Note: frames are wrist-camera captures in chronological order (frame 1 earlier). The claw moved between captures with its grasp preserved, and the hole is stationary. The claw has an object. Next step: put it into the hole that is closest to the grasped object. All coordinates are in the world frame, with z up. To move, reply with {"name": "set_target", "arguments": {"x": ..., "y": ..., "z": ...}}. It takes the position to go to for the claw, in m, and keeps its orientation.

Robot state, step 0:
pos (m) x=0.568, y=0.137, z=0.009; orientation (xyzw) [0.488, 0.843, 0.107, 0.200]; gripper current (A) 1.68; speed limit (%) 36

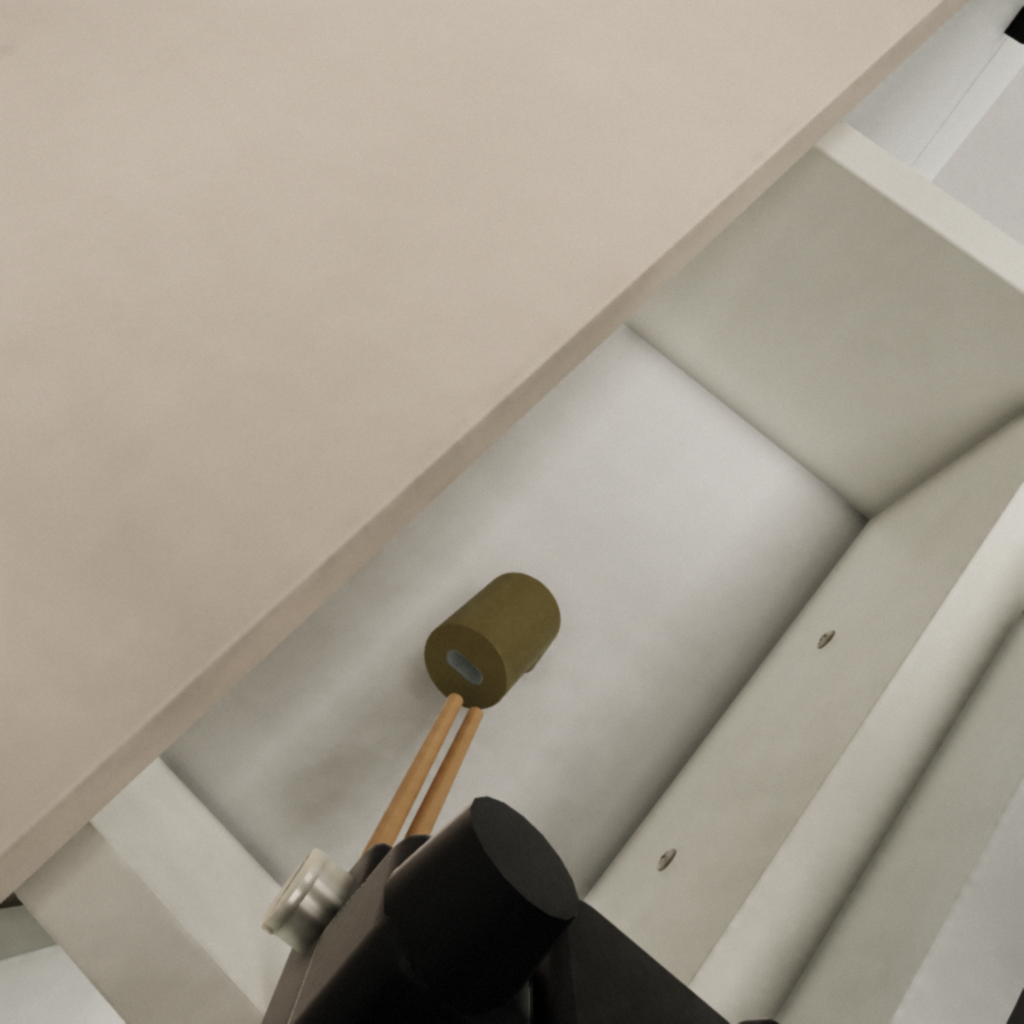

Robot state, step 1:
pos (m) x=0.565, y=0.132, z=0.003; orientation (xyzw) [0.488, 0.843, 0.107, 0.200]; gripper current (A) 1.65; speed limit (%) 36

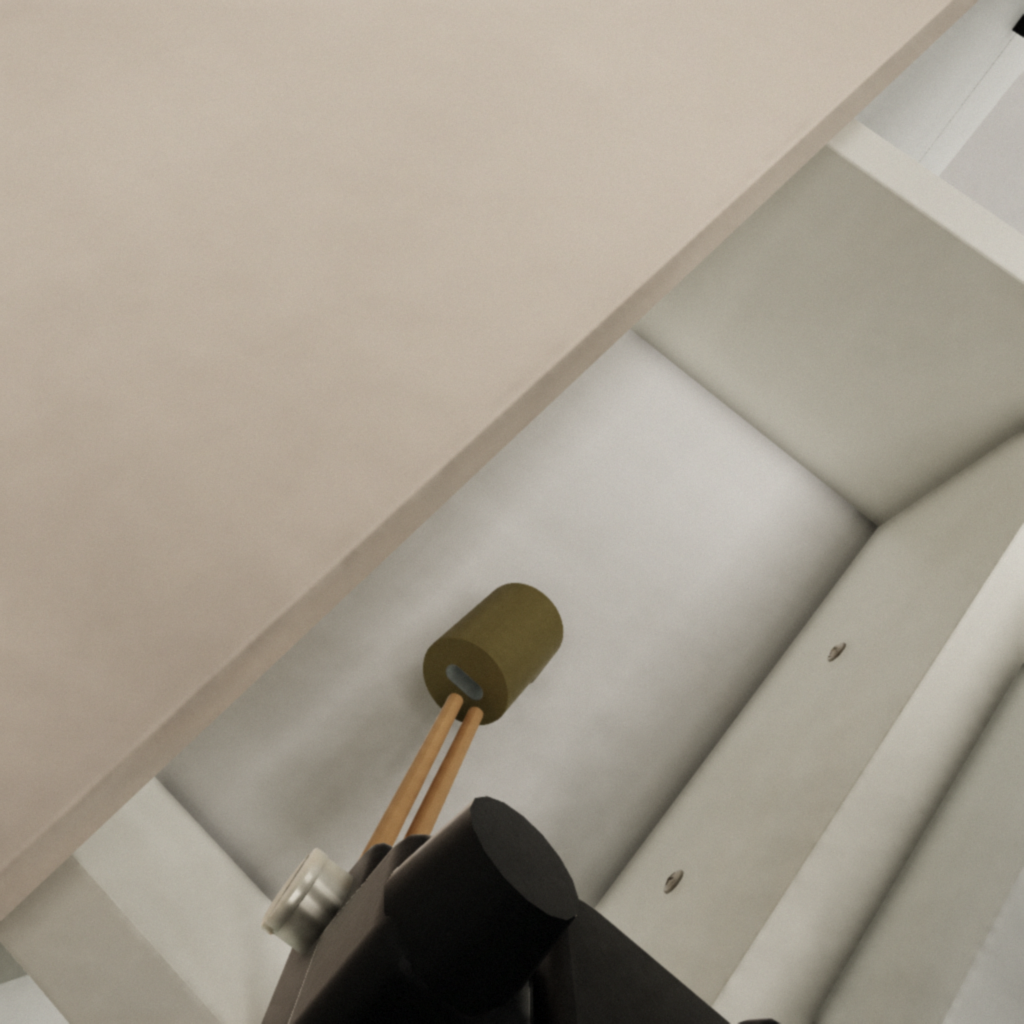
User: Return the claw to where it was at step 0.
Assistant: {"name": "set_target", "arguments": {"x": 0.568, "y": 0.137, "z": 0.009}}
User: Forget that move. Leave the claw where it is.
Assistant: {"name": "set_target", "arguments": {"x": 0.565, "y": 0.132, "z": 0.003}}
